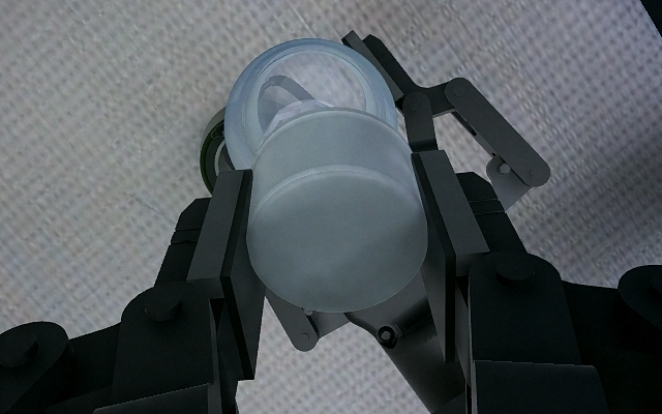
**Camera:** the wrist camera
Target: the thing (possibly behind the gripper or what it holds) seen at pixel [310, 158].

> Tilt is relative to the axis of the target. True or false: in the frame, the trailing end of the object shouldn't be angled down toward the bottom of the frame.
True
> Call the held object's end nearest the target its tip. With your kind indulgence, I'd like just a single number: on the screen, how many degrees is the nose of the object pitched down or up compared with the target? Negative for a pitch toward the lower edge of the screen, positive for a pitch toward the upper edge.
+20°
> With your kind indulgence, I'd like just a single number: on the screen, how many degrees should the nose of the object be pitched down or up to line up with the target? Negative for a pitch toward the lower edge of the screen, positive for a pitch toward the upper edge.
-20°
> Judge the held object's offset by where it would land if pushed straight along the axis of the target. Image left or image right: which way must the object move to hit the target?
Image left
